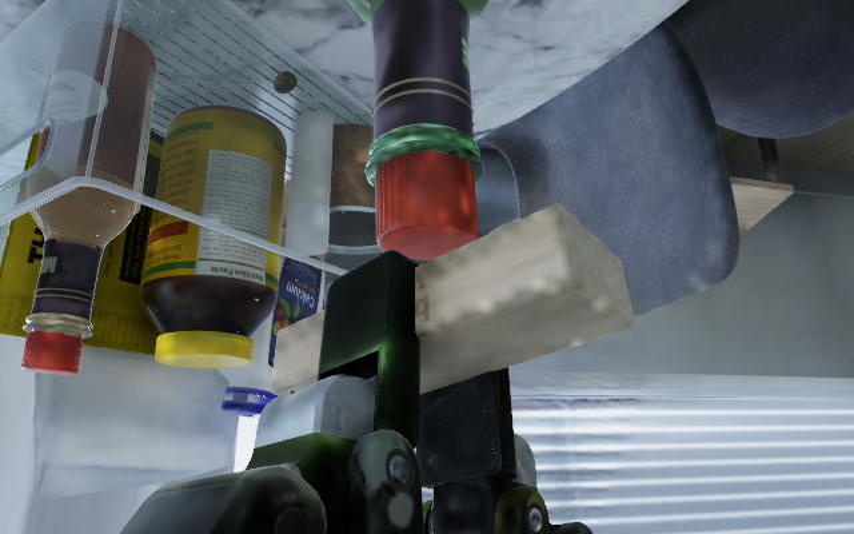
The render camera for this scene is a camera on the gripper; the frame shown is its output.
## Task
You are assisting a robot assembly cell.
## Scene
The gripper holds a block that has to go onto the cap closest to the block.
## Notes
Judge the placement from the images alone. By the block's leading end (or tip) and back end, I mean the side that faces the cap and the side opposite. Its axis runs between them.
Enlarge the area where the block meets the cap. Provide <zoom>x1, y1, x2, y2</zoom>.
<zoom>140, 14, 660, 534</zoom>
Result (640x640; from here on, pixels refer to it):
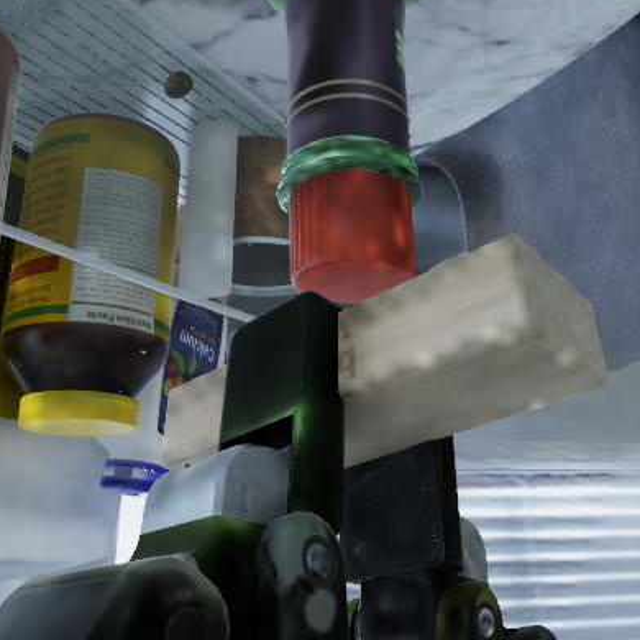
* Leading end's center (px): (356, 347)
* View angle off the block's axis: 61°
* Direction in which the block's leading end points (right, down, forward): [-0.02, -0.85, 0.52]
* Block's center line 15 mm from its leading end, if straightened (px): (358, 433)
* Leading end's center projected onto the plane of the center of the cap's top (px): (354, 283)

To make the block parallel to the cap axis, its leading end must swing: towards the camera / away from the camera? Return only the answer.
Towards

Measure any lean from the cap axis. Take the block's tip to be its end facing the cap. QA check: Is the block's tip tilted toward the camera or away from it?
The tip is tilted 13° away from the camera.

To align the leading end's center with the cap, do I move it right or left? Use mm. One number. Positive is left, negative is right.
0.3
